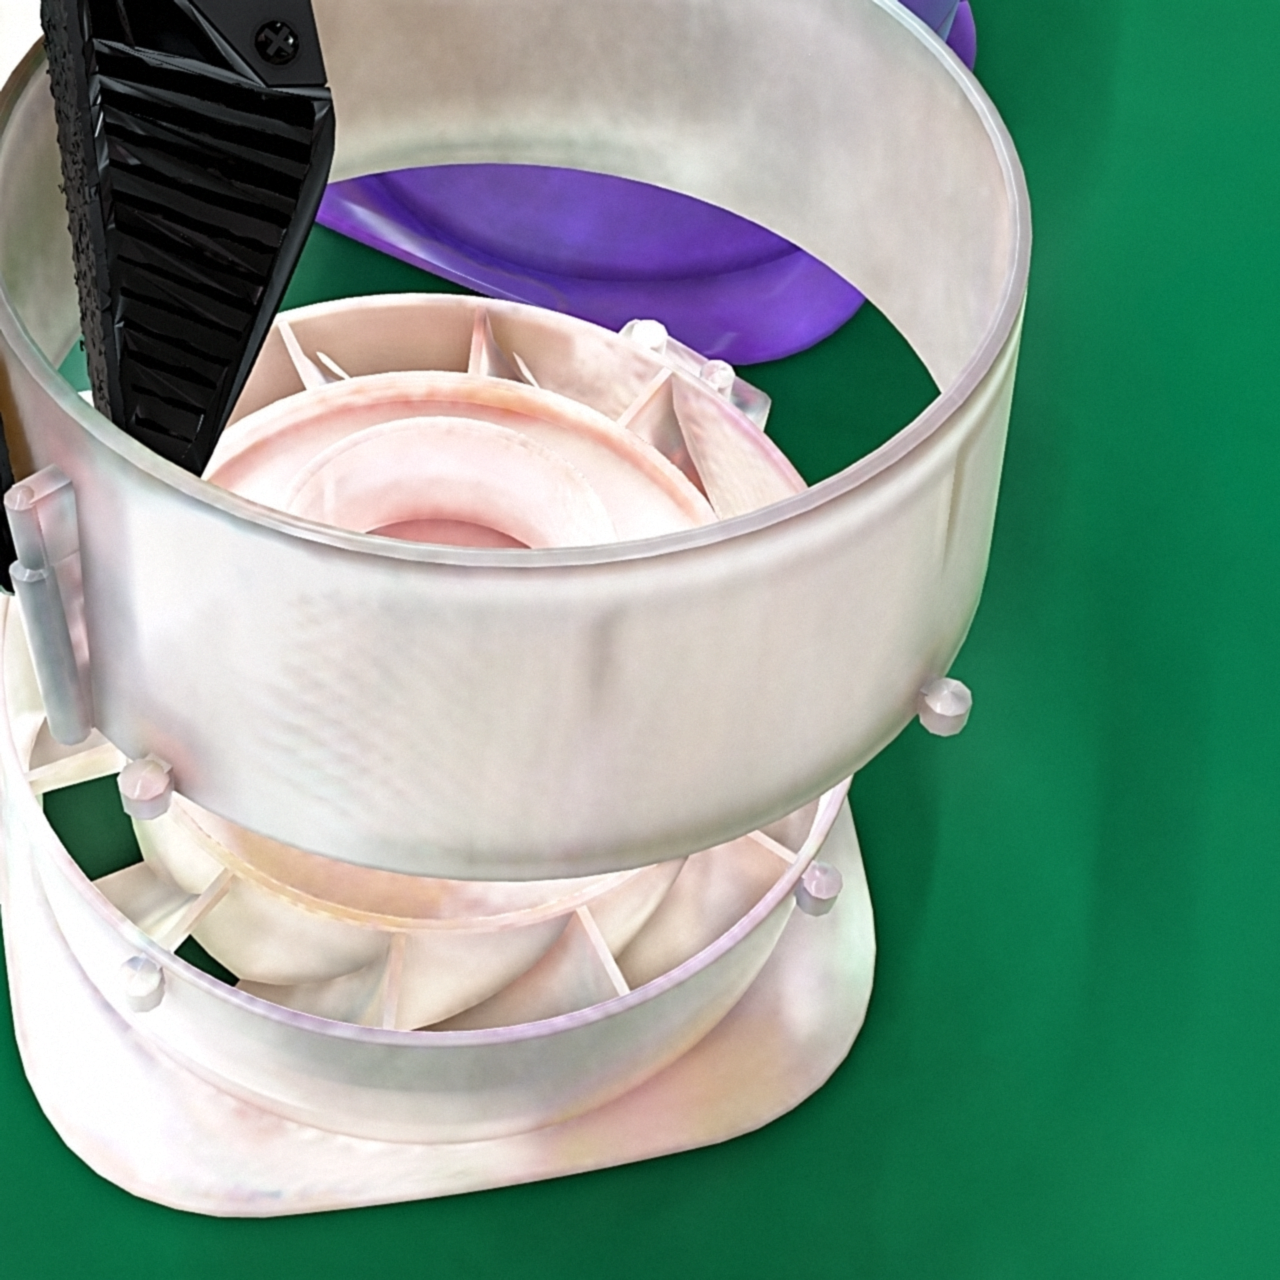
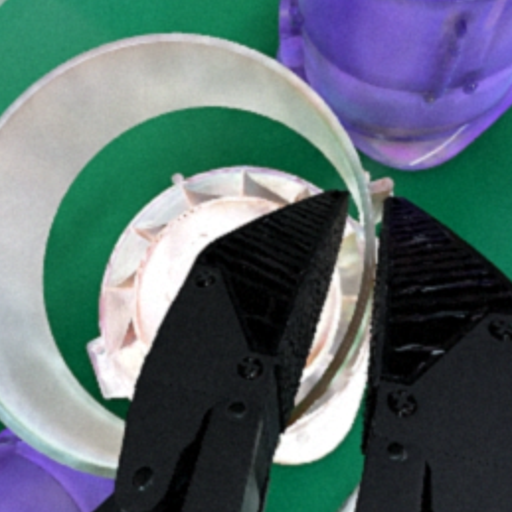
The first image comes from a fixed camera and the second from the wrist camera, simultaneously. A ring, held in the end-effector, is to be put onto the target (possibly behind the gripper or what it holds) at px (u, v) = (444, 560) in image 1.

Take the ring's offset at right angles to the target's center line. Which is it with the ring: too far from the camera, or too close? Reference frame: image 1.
Too far from the camera, 0.8 mm.
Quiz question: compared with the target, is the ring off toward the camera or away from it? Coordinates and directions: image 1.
Away from it
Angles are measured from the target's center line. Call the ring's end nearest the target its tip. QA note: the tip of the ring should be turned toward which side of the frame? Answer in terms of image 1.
Left
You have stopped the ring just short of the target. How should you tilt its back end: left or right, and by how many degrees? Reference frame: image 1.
Right, 3.1°
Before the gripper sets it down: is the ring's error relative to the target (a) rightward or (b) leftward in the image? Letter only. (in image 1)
a
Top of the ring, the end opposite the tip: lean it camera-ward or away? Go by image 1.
Camera-ward
